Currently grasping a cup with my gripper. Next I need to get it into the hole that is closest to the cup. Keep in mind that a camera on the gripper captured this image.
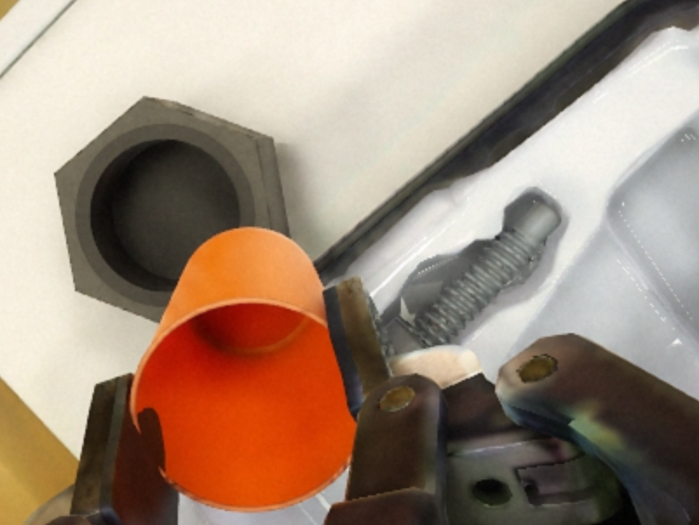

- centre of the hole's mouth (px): (164, 215)
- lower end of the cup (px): (249, 291)
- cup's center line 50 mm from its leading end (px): (248, 405)
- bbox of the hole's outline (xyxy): [90, 139, 239, 291]
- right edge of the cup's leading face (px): (319, 289)
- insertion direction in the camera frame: [0.10, -0.07, 0.99]
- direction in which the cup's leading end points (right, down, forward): [-0.01, -0.32, 0.95]
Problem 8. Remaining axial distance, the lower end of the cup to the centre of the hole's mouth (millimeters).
Can't tell exactly when looking along the axis: roughly 18 to 45 mm. A side view would settle it.
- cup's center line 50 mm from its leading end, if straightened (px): (214, 334)
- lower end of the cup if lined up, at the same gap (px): (142, 224)
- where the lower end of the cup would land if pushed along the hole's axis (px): (261, 276)
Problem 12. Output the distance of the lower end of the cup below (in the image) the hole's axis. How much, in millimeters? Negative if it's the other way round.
+14.2
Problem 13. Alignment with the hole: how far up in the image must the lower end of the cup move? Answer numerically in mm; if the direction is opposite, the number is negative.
+14.2
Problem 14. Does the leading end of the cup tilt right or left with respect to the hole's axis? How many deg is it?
left, 6°
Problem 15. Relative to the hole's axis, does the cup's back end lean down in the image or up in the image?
down
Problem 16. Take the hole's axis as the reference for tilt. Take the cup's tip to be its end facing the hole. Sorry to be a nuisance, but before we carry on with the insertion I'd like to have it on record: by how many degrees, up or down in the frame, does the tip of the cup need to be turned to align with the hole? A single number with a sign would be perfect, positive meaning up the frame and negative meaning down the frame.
-14°
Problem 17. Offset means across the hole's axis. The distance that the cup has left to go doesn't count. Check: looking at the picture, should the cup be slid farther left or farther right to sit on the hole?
Farther left
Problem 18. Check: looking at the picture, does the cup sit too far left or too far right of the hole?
Too far right
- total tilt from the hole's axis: 16°
